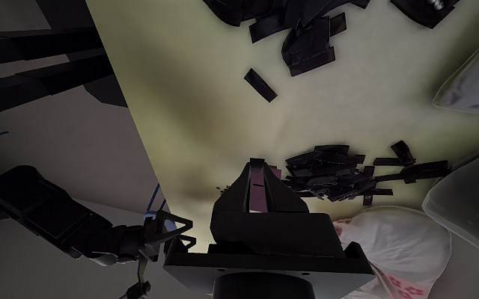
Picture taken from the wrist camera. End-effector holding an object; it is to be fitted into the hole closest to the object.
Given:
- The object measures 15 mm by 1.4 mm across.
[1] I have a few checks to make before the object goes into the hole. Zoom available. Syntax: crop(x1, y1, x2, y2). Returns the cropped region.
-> crop(190, 120, 290, 220)
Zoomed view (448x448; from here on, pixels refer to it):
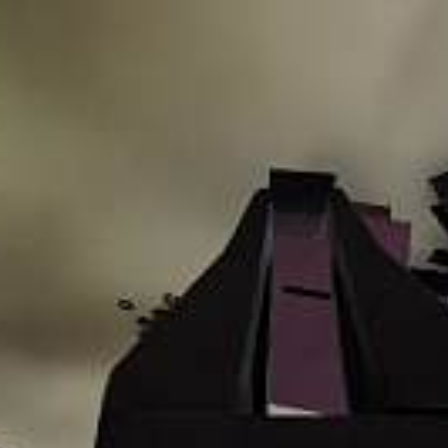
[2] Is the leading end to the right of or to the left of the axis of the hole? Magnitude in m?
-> 0.0061 m left
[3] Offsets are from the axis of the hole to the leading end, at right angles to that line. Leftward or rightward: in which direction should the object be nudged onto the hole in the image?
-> Rightward
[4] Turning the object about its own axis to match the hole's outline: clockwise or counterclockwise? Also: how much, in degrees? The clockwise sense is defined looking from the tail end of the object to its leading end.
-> 4 deg clockwise
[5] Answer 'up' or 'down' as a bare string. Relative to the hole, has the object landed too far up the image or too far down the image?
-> up
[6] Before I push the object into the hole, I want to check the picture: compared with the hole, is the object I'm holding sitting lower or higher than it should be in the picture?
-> higher
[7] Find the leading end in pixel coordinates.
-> x=291, y=236
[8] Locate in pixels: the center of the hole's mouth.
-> x=308, y=293
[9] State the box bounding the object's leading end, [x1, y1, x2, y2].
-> [265, 231, 316, 240]
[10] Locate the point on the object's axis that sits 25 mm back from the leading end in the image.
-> x=295, y=213
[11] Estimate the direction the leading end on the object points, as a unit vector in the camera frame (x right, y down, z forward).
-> [0.05, 0.38, 0.92]
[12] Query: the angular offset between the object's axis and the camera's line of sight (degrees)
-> 14
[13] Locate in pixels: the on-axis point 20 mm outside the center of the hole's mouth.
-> x=312, y=283
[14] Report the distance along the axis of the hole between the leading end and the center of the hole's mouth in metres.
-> Unclear from nearly end-on: roughly 0.0130 to 0.0370 m. A look from the side would settle it.
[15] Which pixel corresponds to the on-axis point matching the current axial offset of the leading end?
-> x=313, y=281
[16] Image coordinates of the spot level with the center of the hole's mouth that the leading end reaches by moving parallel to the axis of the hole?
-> x=288, y=252
